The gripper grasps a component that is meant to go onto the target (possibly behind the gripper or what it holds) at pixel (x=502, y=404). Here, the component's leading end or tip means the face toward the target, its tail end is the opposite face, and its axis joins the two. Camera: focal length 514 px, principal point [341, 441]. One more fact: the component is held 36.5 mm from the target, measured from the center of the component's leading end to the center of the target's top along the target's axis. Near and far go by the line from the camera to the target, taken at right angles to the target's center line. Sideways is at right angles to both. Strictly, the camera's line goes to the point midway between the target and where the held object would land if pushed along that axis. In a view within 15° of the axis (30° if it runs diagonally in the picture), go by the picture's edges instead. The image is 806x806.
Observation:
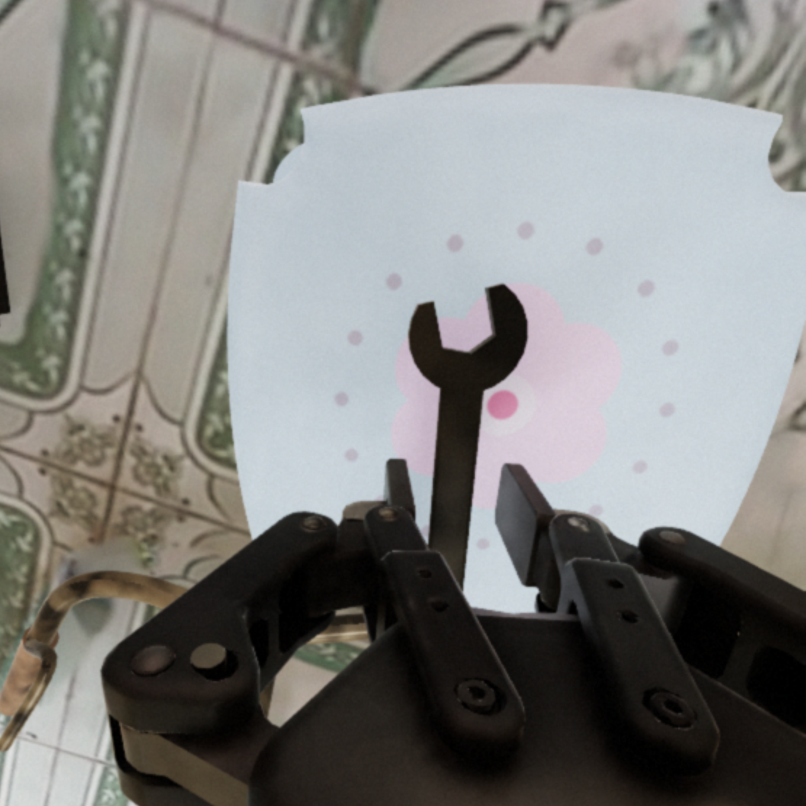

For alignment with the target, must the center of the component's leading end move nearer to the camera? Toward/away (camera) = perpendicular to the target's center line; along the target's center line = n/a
Yes
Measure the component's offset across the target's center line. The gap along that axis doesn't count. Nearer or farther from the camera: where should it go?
nearer
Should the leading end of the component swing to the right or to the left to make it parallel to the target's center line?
Right
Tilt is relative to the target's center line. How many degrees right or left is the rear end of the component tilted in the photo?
2° right.
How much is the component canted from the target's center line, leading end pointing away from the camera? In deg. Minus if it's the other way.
3
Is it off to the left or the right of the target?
left
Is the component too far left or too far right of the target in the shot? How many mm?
Left, 31.3 mm
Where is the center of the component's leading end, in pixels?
[452, 504]
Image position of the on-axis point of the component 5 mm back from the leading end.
[454, 511]
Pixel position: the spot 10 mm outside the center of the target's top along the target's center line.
[509, 412]
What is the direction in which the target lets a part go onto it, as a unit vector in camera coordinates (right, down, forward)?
[0.05, -0.36, 0.93]
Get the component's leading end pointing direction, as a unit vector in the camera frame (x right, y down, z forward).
[0.05, -0.29, 0.95]
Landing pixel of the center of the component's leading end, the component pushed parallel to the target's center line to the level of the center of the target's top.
[438, 461]
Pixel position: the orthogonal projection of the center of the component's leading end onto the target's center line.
[530, 438]
